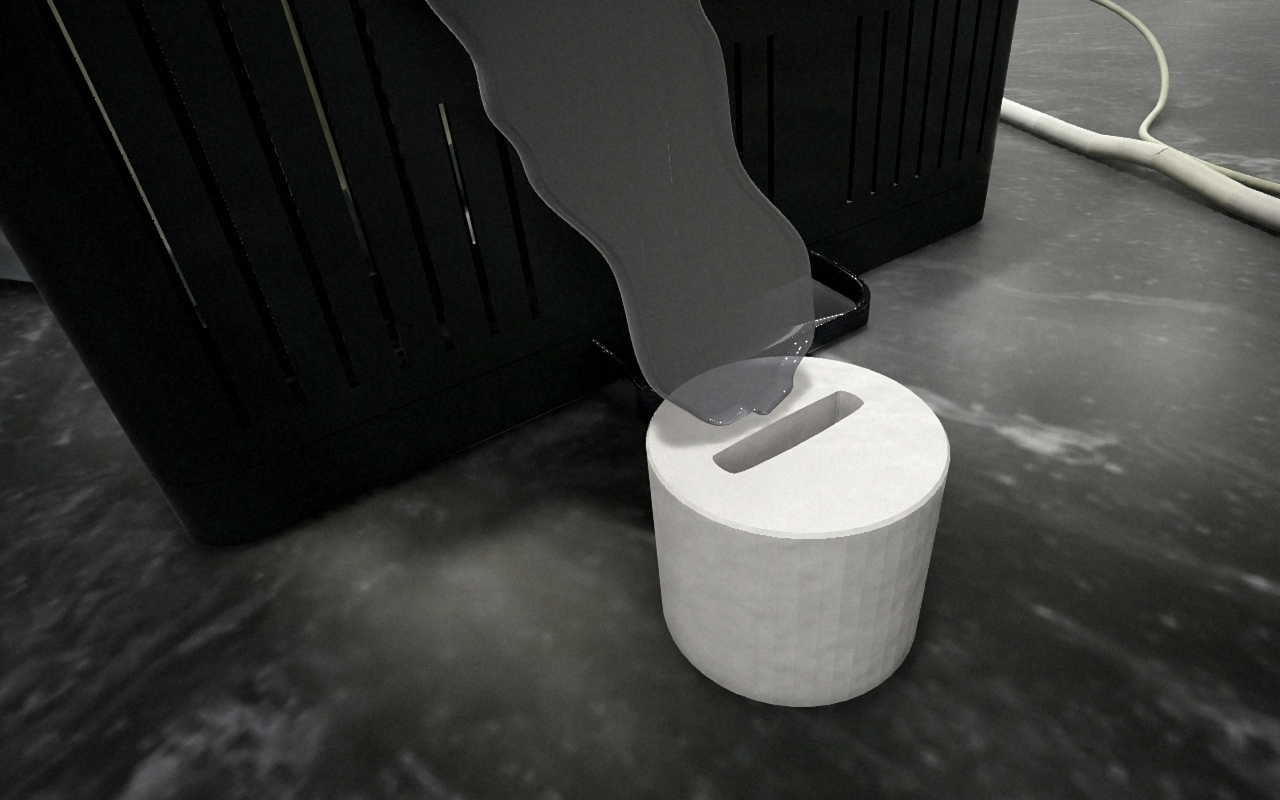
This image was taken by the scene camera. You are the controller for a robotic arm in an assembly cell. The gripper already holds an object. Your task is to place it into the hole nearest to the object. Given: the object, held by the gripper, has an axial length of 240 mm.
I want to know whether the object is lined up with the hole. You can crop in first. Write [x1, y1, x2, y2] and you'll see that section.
[380, 0, 1170, 790]
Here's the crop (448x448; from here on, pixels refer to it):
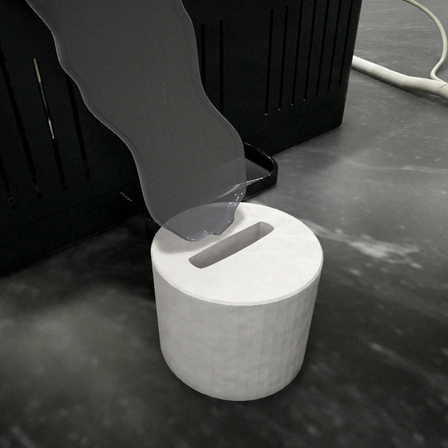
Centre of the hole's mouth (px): (233, 243)
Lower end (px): (224, 228)
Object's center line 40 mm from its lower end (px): (159, 95)
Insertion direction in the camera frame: [0.09, 0.83, 0.56]
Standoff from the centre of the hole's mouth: 0.21 cm
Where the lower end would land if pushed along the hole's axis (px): (224, 235)
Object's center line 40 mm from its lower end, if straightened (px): (228, 63)

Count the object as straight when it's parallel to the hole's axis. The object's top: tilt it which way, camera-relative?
Away from the camera.

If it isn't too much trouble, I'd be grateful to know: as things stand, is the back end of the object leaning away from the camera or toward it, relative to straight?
Toward

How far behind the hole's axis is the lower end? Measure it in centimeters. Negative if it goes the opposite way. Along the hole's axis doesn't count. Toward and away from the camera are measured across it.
+0.36

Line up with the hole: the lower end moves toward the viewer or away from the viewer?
Toward

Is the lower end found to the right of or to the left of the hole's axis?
Left

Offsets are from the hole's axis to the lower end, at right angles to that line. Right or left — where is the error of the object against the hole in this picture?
Left
